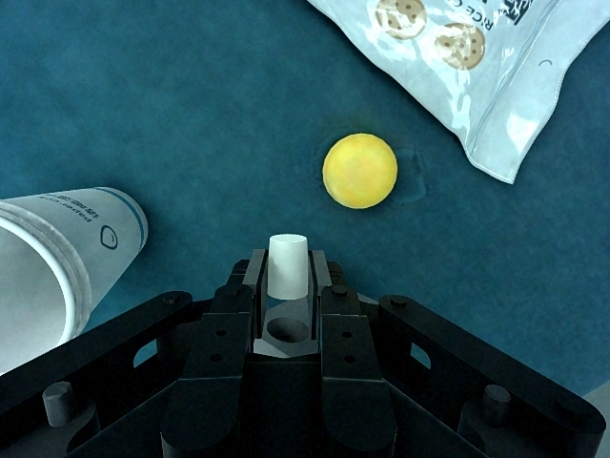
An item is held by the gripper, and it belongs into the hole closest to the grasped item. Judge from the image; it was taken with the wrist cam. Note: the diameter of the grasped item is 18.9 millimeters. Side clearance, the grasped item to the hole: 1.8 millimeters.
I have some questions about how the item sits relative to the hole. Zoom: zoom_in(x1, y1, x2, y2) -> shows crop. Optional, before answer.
zoom_in(140, 210, 360, 430)
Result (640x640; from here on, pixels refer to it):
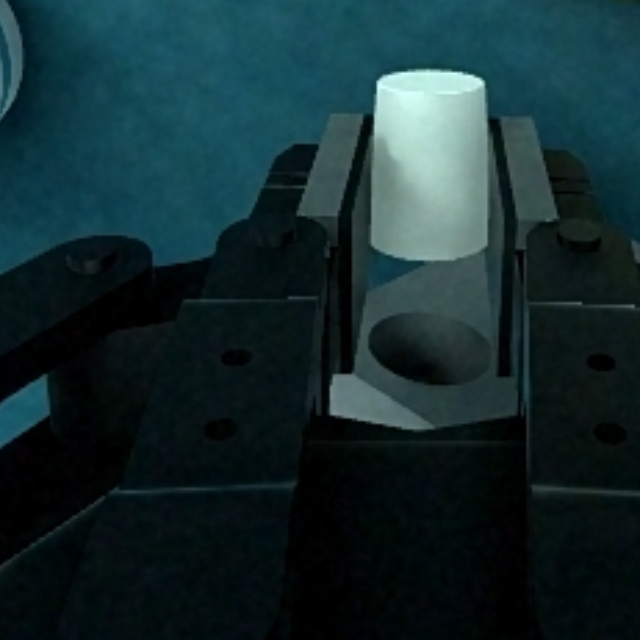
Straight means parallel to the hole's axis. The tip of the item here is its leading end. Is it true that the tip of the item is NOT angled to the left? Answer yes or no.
yes
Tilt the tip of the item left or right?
Left
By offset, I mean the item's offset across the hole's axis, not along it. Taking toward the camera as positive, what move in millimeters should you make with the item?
-18 mm
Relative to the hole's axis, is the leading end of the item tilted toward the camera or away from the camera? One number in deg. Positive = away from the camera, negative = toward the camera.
-5
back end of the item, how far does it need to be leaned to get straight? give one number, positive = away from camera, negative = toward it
-5°
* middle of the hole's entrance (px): [430, 346]
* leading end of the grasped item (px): [429, 237]
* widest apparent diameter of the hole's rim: 127 px
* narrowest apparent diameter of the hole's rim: 71 px
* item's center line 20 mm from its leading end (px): [430, 109]
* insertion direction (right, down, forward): [-0.17, 0.94, 0.28]
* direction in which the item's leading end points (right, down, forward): [-0.02, 0.98, 0.19]
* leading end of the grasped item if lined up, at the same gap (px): [458, 192]
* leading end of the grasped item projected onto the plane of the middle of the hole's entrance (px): [400, 406]
